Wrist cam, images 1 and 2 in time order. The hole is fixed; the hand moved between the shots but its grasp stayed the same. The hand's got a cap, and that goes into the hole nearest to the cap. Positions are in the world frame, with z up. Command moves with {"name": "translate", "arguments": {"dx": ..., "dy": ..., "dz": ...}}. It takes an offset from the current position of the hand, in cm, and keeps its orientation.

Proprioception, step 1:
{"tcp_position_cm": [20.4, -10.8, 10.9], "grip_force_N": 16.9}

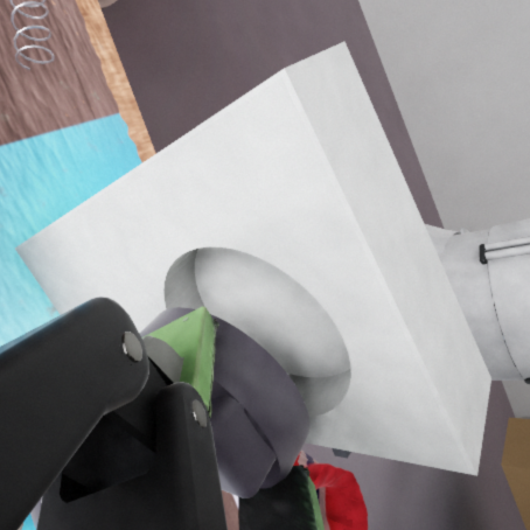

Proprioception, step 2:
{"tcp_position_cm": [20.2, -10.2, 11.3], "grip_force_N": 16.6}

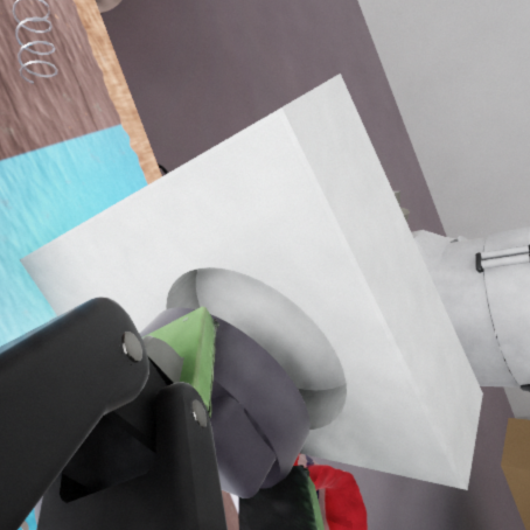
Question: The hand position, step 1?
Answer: [20.4, -10.8, 10.9]
